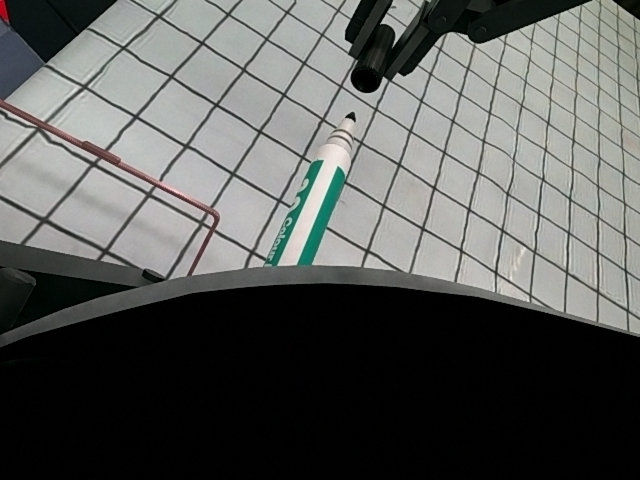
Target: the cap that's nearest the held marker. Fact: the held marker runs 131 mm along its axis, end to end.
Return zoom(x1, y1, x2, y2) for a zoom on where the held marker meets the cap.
zoom(290, 10, 430, 150)
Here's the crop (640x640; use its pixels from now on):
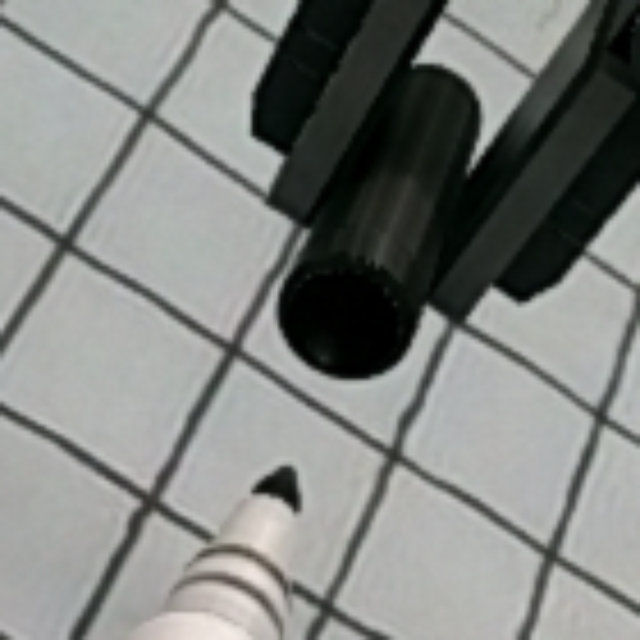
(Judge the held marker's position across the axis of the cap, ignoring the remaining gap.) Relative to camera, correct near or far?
Far
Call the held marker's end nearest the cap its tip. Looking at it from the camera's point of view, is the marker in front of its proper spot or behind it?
front
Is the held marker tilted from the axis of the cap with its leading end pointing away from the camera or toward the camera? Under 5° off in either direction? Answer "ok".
ok
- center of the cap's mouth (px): (343, 322)
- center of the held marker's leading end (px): (288, 470)
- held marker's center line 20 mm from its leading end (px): (233, 599)
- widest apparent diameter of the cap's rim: 114 px
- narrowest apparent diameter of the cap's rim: 96 px
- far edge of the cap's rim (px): (325, 366)
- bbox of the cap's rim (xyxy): [288, 270, 399, 371]
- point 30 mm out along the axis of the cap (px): (273, 491)
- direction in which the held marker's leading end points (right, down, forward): [0.31, -0.79, 0.53]
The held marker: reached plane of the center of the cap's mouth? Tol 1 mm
no
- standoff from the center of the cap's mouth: 29.6 mm
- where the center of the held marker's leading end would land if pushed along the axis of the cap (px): (357, 303)
